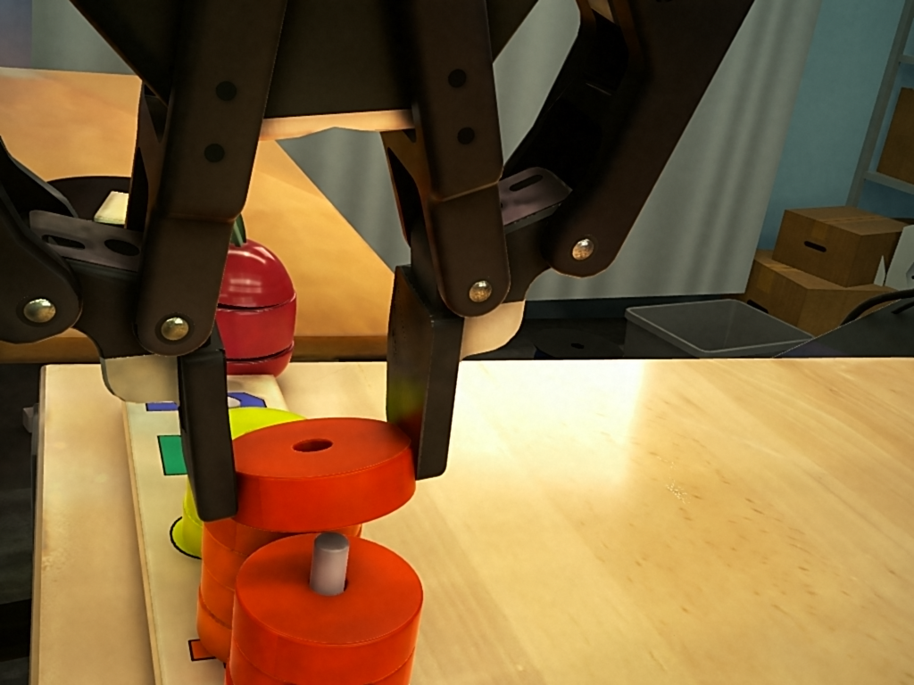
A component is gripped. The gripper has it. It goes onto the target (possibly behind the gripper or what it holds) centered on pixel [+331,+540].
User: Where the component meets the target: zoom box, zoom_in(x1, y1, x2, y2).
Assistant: zoom_in(130, 310, 470, 650)
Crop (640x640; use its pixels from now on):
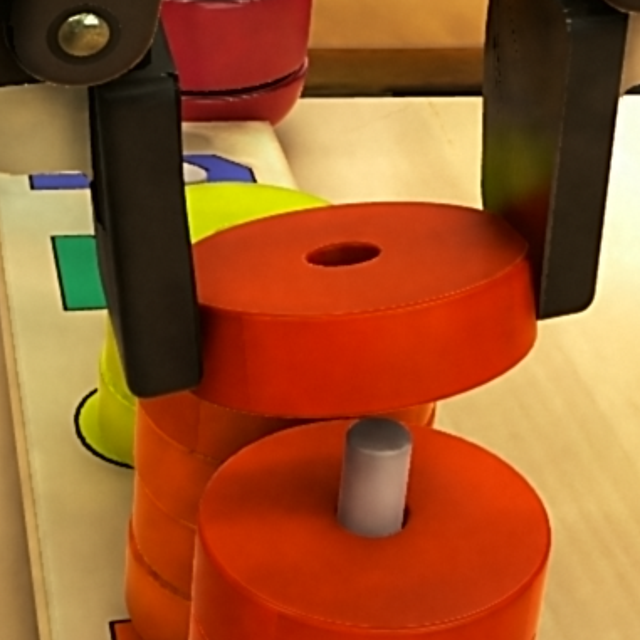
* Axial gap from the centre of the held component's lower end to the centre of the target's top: 8.2 mm
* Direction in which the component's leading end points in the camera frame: [0.05, 0.98, 0.21]
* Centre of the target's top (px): (379, 432)
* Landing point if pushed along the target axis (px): (349, 416)
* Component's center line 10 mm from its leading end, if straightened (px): (366, 261)
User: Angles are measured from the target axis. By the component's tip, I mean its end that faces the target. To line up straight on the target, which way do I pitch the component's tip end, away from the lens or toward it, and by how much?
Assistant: Away from the lens, 10°
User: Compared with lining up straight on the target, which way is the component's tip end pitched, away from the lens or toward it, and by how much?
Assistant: Toward the lens, 10°
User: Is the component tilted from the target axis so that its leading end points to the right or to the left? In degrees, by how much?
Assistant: Right, 10 degrees
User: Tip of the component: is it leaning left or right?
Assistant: Right.
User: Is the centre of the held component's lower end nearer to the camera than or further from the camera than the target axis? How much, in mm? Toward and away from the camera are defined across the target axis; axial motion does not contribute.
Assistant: Further, 2.5 mm
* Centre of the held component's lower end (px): (357, 348)
